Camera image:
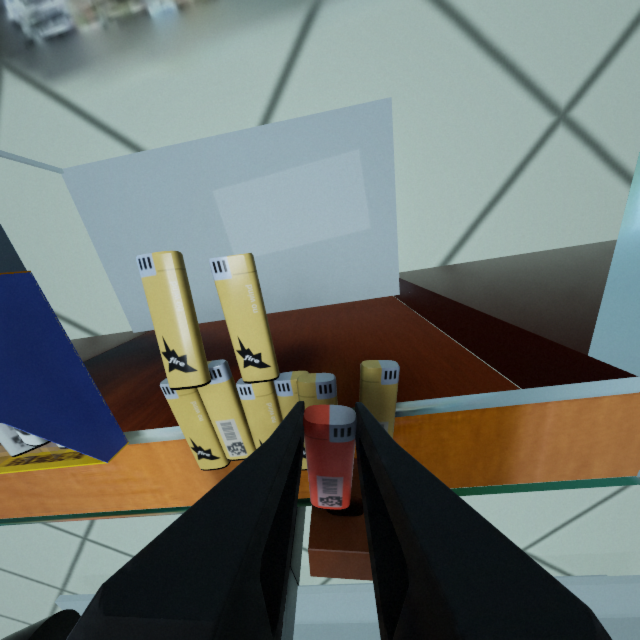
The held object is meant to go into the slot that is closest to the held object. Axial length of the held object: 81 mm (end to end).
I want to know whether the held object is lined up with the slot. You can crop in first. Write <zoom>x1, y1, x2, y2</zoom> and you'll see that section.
<zoom>190, 350, 430, 590</zoom>
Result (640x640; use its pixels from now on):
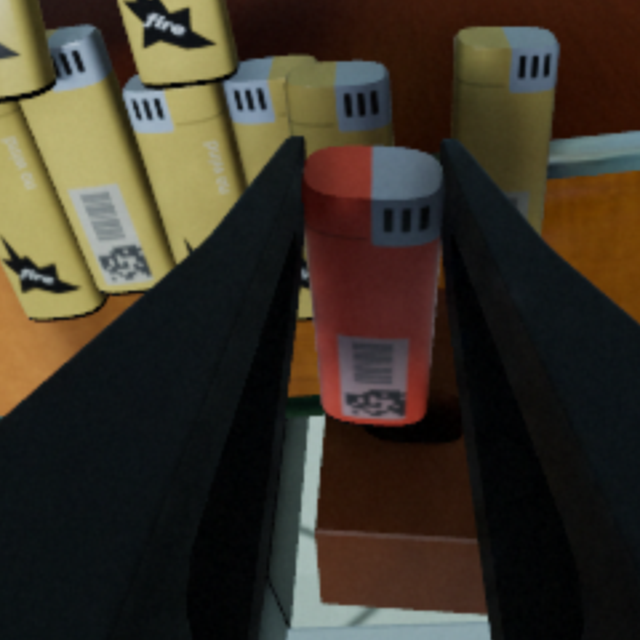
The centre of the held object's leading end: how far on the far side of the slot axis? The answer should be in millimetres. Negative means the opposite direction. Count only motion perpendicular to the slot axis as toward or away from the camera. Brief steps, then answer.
Leading end at (373, 398), slot at (412, 414)
Gap along the axis ≈ 10.0 mm
Pushed straight in, it lands at (374, 426)
Its miss has a component of 14.2 px towards the camera
Scale that way ≈ 4.67 px/mm
Offset = 14.2 / 4.67 = 3.0 mm
Answer: -3.0
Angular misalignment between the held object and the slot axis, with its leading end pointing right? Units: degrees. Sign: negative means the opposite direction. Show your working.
Leading end at (373, 398)
50 mm back along its center line: (373, 275)
If it were straight, that would be at (368, 234)
The difference has a component of 5.6 px right
At about 4.94 px/mm, that's 5.6 / 4.94 = 1.1 mm
Its tail end leans asin(1.1 / 50) = 1° that way, so its leading end points left
Answer: -1
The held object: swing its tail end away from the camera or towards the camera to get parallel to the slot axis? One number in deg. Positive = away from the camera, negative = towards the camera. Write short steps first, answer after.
Leading end at (373, 398)
50 mm back along its center line: (373, 275)
If it were straight, that would be at (368, 234)
The difference has a component of 38.1 px towards the camera
At about 4.28 px/mm, that's 38.1 / 4.28 = 8.9 mm
Its tail end leans asin(8.9 / 50) = 10° that way, so its leading end points away from the camera
Answer: 10
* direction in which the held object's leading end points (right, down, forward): [0.03, 0.88, 0.48]
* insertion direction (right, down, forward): [0.04, 0.95, 0.31]
